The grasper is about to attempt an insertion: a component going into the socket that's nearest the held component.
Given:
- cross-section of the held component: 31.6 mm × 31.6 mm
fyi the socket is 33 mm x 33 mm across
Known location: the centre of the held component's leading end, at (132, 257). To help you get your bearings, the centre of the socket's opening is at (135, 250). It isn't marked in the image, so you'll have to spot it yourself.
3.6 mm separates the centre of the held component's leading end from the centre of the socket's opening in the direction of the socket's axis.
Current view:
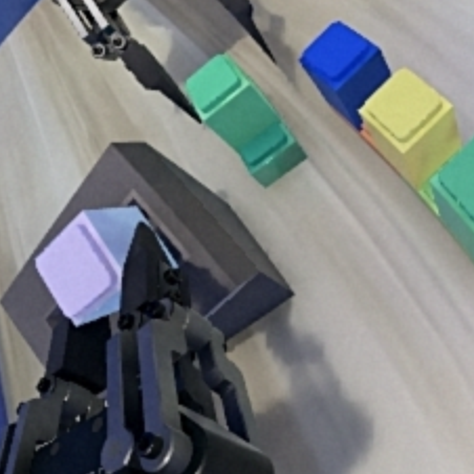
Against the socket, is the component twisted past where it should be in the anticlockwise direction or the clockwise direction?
clockwise

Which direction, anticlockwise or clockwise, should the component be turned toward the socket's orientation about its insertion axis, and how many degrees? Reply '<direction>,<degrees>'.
anticlockwise,5.1

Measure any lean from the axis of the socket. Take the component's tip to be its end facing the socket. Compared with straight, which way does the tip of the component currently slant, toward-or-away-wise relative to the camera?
Away from the camera

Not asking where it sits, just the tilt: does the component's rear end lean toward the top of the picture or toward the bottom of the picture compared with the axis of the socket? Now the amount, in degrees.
3.2 degrees up

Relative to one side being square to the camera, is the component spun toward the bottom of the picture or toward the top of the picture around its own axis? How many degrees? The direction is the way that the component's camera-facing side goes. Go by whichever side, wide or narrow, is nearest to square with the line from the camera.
23.5 degrees up

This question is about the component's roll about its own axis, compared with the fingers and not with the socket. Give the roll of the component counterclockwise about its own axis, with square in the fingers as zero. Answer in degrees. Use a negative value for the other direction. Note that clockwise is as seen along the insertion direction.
-1.1
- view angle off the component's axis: 32.3 degrees
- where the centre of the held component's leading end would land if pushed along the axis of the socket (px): (137, 255)
